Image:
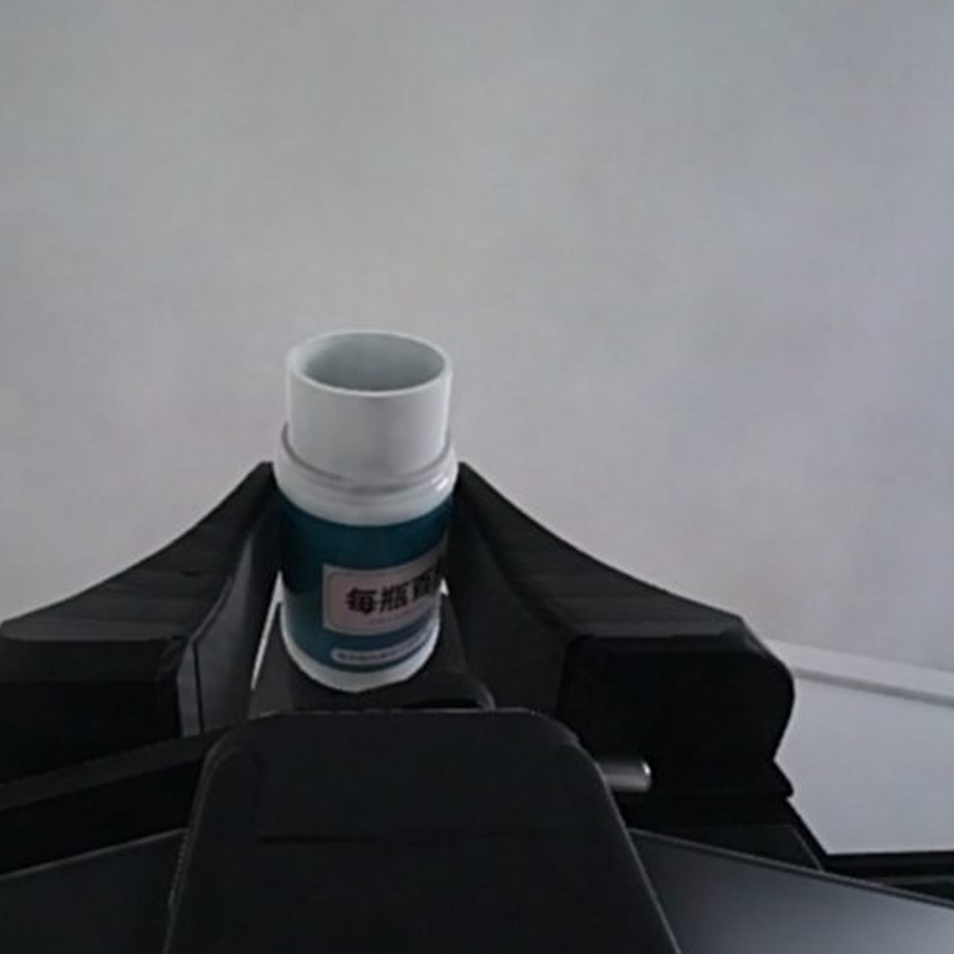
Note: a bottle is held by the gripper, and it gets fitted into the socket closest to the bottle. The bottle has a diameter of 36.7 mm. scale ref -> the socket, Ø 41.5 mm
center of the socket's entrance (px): [368, 664]
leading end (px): [360, 621]
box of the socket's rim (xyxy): [288, 592, 449, 757]
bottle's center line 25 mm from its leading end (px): [362, 539]
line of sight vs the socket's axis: 30°
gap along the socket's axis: 18.8 mm

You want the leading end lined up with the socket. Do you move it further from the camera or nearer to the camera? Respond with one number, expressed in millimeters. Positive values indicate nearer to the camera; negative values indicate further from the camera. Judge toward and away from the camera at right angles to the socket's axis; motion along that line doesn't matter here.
-0.1

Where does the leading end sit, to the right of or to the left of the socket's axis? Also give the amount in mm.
0.4 mm left

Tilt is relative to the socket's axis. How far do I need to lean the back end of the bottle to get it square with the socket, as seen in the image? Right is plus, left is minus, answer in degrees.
-8°

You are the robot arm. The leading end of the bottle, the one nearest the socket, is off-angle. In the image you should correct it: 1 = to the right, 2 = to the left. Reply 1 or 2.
1

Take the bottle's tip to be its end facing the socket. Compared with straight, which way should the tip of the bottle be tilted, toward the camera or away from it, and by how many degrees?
Away from the camera, 6°

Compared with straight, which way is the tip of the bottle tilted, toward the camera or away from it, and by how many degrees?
Toward the camera, 6°
